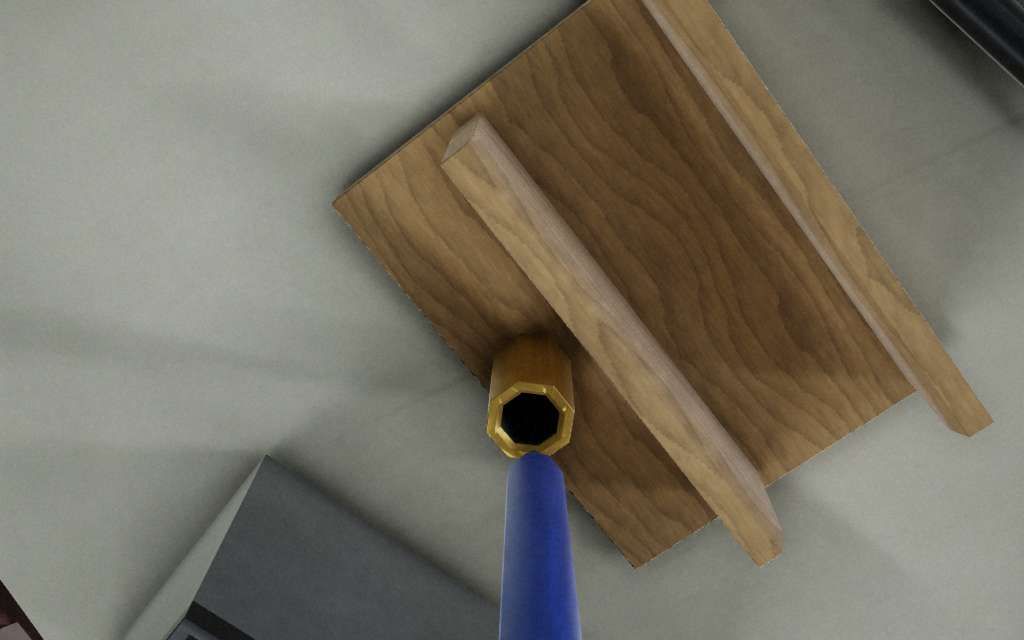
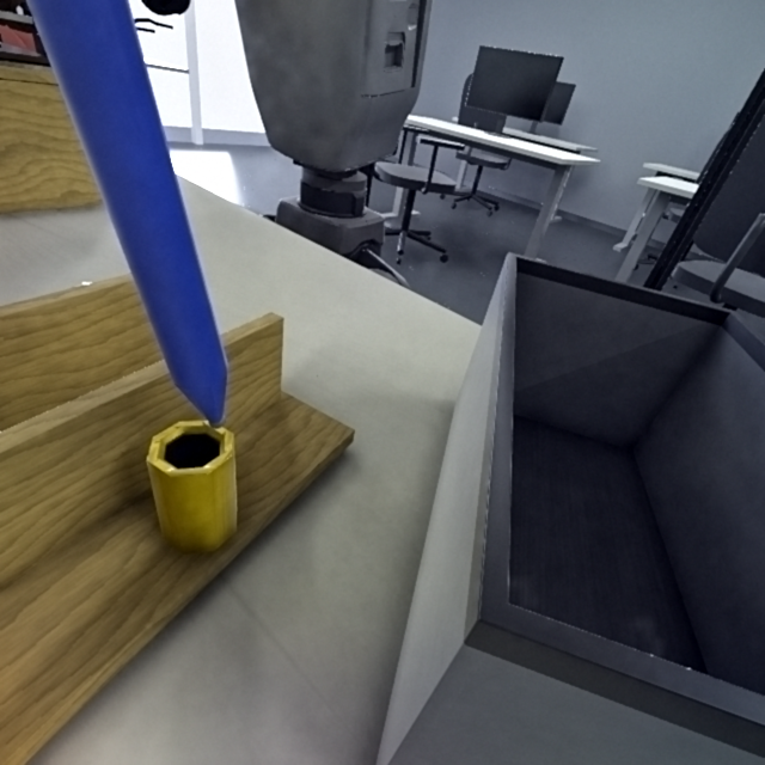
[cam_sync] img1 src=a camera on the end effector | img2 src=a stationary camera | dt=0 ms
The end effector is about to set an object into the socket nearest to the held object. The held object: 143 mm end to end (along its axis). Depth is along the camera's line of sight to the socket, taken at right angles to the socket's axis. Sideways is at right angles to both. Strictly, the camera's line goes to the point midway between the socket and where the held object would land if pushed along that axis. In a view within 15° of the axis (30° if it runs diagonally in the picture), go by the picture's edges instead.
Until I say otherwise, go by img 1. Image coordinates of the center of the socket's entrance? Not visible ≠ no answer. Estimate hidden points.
[530, 421]

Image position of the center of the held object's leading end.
[533, 456]

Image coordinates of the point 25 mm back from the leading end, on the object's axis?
[535, 497]

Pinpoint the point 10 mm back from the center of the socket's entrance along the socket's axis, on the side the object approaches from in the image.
[530, 443]

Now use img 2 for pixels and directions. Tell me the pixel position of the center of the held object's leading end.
[218, 426]

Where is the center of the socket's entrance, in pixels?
[192, 446]

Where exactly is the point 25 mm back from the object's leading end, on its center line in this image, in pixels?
[187, 329]

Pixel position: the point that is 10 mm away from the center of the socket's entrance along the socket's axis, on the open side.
[188, 411]

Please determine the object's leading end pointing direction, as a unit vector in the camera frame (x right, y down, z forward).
[-0.01, 0.78, 0.63]

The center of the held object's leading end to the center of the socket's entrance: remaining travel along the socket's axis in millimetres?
4 mm

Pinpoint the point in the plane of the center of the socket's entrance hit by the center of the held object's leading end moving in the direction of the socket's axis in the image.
[219, 440]

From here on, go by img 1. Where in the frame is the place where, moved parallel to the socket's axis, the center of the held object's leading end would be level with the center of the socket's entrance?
[533, 447]

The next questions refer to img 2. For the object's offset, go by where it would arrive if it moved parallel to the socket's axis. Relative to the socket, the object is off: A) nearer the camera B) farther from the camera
B

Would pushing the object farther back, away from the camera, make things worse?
Yes

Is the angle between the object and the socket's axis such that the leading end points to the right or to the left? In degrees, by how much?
10° right
